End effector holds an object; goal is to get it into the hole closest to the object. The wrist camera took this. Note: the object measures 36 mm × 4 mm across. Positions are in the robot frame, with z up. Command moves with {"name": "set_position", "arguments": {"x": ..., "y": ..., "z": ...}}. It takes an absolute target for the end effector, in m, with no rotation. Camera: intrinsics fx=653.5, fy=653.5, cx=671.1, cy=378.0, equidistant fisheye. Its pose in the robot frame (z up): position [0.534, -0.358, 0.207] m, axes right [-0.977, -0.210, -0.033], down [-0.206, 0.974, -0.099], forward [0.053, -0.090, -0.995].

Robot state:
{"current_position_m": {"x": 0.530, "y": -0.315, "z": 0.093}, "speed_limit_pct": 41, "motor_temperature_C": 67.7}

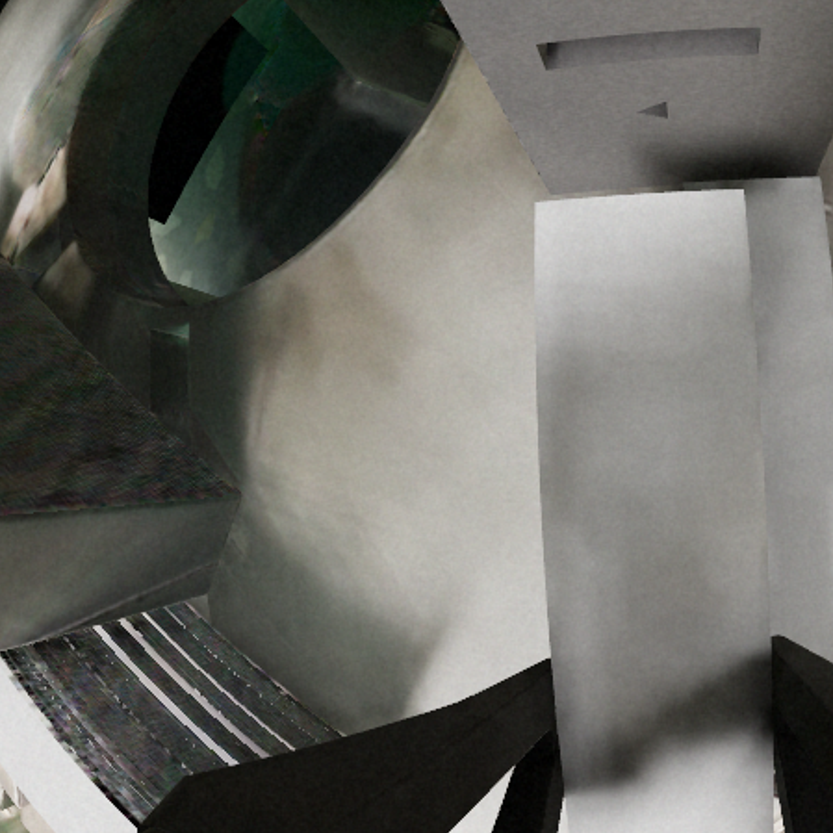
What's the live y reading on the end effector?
-0.315
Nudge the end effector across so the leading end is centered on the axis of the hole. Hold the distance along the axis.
{"name": "set_position", "arguments": {"x": 0.527, "y": -0.316, "z": 0.095}}
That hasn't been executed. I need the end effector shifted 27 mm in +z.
{"name": "set_position", "arguments": {"x": 0.530, "y": -0.315, "z": 0.120}}
